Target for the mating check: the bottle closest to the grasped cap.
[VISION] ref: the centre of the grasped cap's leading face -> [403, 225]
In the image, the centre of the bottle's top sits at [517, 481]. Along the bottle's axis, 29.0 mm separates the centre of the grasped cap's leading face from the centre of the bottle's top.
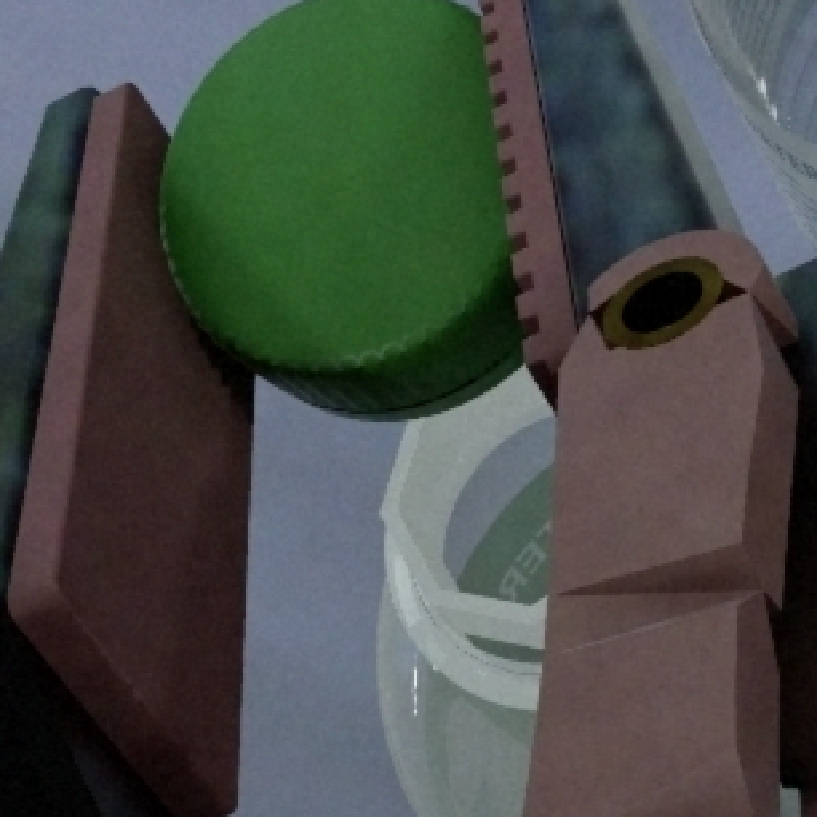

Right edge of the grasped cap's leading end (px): [596, 192]
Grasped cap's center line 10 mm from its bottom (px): [349, 178]
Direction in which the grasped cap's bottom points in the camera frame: [0.34, 0.36, 0.87]
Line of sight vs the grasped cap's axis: 29°
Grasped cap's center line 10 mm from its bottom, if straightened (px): [349, 161]
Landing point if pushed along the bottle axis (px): [534, 378]
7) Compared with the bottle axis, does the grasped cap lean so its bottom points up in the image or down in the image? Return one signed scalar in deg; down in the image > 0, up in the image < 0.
-7
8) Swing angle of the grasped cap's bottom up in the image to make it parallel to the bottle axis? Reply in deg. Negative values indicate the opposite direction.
-7
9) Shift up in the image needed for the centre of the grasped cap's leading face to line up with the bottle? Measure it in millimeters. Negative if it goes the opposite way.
-9
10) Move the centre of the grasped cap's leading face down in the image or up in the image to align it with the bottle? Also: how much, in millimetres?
9 mm down
